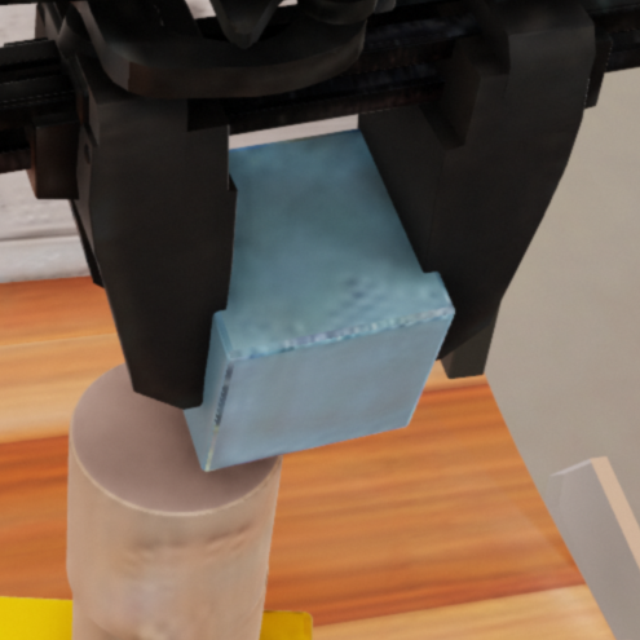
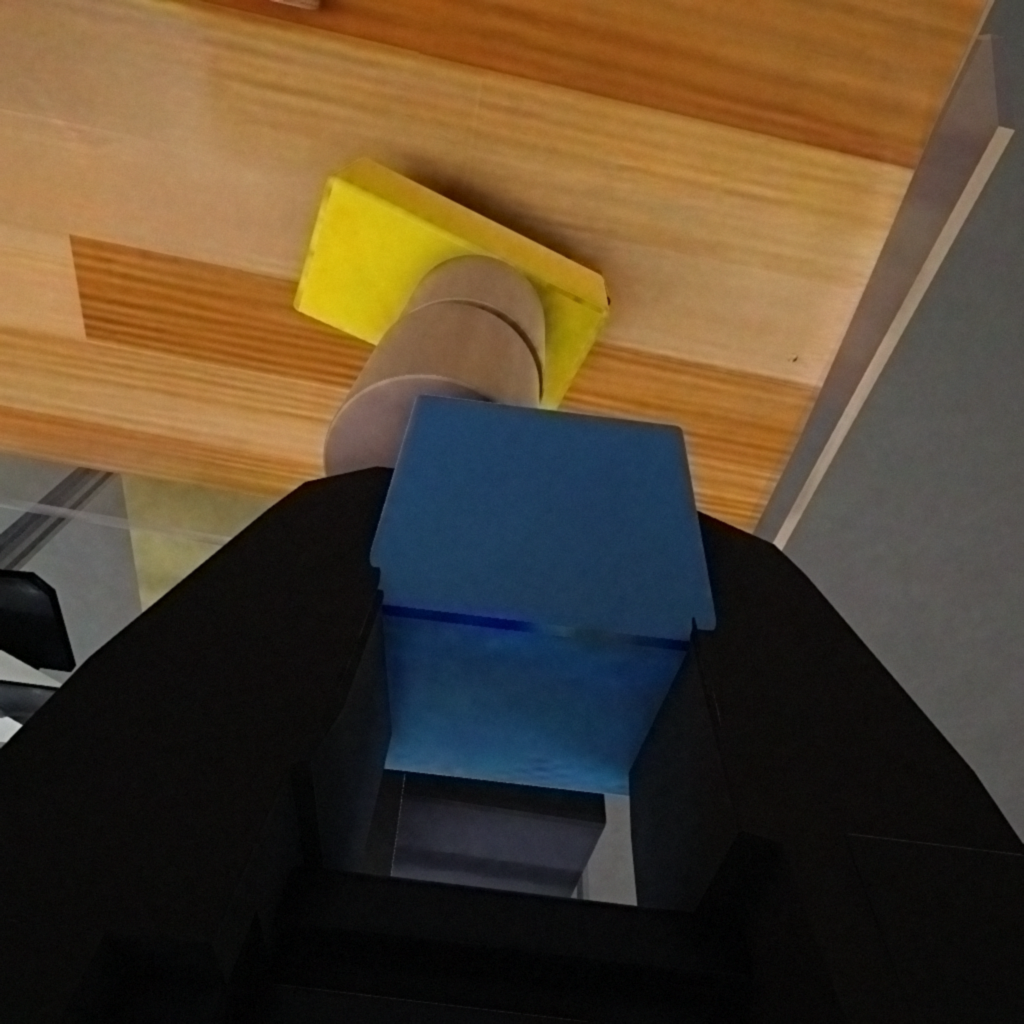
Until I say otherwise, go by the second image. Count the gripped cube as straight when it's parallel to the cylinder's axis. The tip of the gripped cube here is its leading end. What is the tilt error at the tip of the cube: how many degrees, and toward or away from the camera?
11° toward the camera
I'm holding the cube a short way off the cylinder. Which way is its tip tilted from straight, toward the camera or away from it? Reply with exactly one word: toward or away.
toward
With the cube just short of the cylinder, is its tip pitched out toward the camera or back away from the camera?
Out toward the camera
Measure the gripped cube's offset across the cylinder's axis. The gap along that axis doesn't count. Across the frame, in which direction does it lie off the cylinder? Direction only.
right
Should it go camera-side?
No.
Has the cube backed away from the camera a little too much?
No
